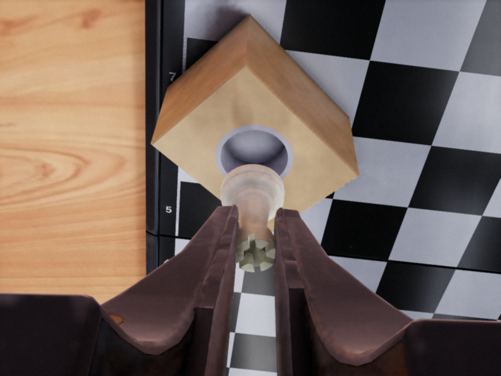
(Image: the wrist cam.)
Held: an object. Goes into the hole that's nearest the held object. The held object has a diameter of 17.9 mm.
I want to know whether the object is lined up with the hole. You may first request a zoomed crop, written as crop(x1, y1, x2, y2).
crop(90, 50, 380, 340)
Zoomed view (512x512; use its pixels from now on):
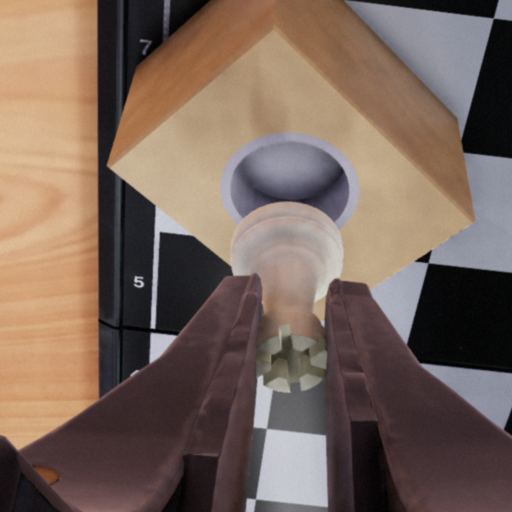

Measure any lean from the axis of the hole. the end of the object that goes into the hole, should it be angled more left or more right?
right

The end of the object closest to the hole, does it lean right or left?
It leans left.

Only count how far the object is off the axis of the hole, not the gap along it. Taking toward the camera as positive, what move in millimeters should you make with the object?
-4.7 mm

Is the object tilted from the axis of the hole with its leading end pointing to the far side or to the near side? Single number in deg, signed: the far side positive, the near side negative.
3

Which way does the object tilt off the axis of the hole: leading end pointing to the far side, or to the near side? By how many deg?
far side, 3°

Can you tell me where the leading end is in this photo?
x=286, y=246

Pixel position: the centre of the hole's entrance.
x=289, y=191

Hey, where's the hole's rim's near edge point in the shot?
x=292, y=141

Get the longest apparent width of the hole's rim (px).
119 px

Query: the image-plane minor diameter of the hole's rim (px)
96 px

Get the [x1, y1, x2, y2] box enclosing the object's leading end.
[230, 200, 342, 290]

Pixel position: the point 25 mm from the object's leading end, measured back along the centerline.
x=289, y=352

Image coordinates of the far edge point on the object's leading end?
x=284, y=290

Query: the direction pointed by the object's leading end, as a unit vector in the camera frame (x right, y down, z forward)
[-0.02, -0.60, 0.80]

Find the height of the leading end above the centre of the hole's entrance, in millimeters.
21.5 mm
